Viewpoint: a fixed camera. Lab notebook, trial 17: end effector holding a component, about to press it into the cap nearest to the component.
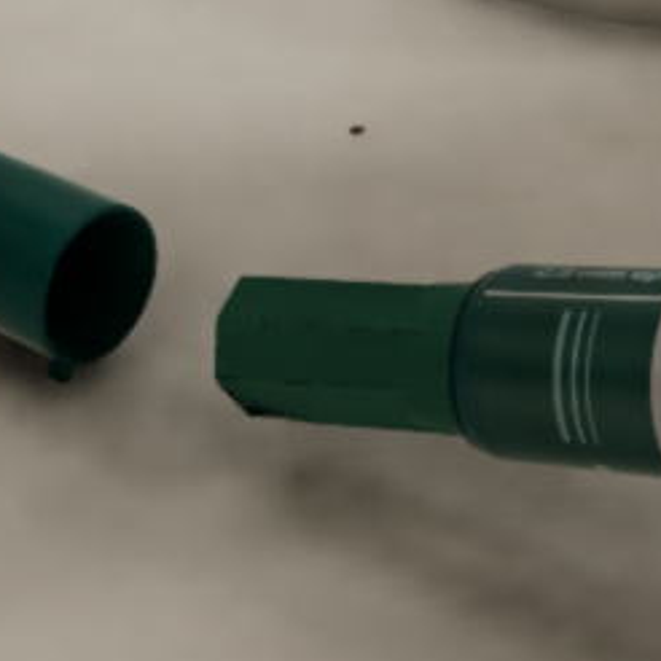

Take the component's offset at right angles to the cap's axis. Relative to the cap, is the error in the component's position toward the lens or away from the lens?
Away from the lens
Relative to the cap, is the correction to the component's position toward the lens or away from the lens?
Toward the lens
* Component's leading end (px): (254, 345)
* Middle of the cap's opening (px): (99, 286)
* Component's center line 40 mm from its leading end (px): (596, 368)
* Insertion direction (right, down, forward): [-0.75, -0.32, 0.58]
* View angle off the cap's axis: 53°
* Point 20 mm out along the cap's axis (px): (237, 352)
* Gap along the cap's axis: 20.1 mm
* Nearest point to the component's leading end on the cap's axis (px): (238, 353)
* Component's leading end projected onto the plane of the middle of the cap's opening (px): (115, 279)
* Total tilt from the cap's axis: 18°
